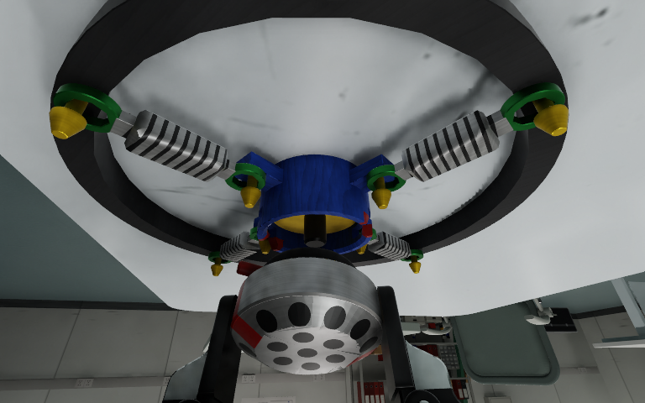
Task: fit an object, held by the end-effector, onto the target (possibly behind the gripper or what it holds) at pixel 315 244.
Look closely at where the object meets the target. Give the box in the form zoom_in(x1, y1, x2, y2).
zoom_in(200, 190, 390, 380)
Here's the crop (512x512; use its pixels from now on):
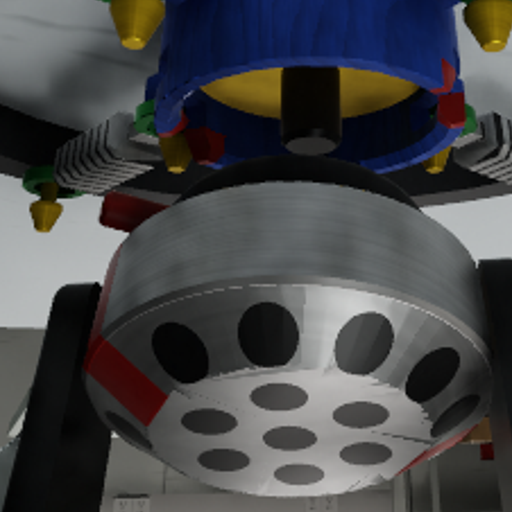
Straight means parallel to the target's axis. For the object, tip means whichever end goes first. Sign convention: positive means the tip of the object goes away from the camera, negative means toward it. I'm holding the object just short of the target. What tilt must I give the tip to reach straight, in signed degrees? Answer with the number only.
-21
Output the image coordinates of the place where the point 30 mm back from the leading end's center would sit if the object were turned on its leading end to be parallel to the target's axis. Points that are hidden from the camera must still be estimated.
(295, 423)
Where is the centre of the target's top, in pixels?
(310, 146)
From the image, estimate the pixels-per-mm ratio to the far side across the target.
1.9
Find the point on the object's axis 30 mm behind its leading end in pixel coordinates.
(291, 404)
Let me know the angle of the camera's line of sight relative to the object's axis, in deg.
54°
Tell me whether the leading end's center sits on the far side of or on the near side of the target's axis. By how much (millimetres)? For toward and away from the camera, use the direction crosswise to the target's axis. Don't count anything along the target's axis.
near side, 0.2 mm
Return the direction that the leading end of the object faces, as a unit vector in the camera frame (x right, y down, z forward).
[-0.01, -0.62, 0.78]
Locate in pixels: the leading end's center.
(296, 240)
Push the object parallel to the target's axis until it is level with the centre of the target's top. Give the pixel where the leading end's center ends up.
(297, 145)
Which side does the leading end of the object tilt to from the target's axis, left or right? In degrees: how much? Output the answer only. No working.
right, 1°
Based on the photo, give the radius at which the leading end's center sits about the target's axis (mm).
2.7 mm
